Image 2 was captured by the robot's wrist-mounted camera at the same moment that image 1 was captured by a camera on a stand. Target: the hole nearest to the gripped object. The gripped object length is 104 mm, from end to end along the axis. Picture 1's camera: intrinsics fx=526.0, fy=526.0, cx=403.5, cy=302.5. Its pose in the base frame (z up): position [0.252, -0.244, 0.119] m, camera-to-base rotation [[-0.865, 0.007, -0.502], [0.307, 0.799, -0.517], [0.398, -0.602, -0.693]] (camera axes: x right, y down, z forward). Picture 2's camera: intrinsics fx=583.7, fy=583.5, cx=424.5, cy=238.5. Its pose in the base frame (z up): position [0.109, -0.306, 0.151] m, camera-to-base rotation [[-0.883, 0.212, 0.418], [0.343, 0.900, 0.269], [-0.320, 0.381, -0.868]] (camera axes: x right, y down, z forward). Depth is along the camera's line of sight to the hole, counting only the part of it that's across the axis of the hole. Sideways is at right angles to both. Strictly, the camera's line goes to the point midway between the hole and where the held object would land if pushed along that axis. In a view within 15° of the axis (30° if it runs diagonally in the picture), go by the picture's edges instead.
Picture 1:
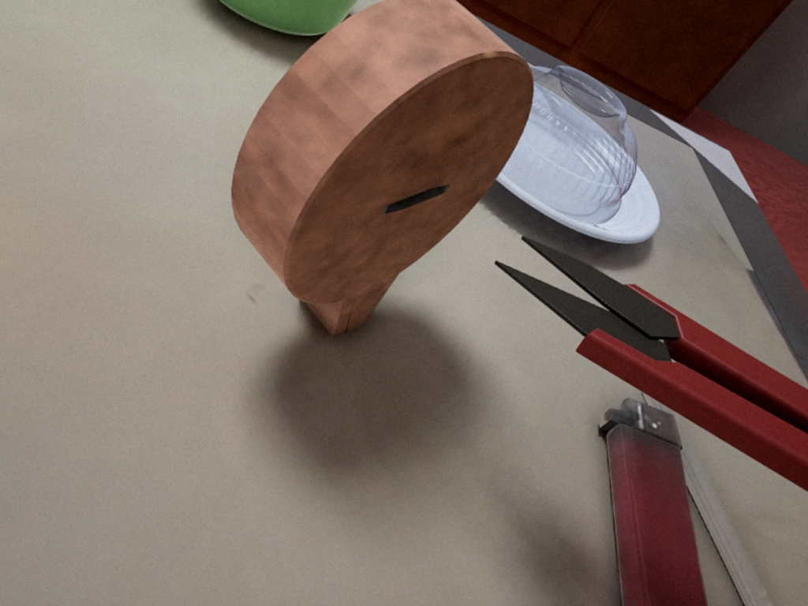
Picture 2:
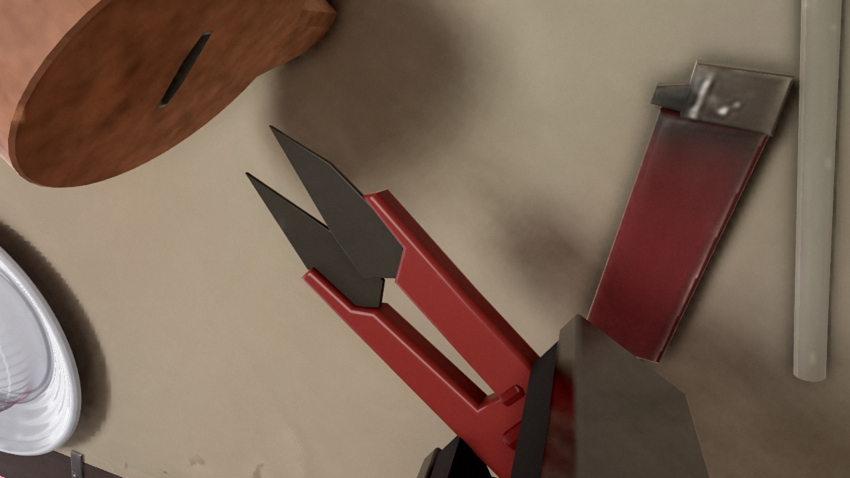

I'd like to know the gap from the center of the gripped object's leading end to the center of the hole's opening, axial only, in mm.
22.1 mm
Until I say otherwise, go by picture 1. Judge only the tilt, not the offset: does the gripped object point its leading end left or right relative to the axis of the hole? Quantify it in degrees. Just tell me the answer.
left, 14°
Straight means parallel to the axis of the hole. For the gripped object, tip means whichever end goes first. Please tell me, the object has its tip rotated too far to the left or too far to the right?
Too far to the left.
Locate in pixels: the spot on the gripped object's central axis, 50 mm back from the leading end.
[746, 393]
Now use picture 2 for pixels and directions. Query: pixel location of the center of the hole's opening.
[183, 71]
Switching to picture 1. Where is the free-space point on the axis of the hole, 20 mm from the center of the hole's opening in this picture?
[479, 263]
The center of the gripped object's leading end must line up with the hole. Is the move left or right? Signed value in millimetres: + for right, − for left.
-6.3
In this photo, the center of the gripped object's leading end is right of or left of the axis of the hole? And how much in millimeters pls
right, 6.3 mm
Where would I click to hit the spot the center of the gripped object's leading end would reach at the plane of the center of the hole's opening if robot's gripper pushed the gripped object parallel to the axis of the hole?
[438, 178]
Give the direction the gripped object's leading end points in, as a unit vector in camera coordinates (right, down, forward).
[-0.79, -0.54, 0.30]
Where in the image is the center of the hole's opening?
[417, 198]
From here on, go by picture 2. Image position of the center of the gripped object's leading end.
[257, 149]
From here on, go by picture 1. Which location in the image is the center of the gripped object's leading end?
[508, 249]
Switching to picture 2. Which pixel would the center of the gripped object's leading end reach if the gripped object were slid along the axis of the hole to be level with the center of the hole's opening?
[174, 60]
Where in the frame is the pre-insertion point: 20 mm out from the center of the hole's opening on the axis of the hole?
[254, 147]
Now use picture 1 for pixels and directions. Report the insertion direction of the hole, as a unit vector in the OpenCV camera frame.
[-0.64, -0.73, 0.26]
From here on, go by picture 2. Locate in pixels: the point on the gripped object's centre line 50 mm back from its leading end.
[442, 345]
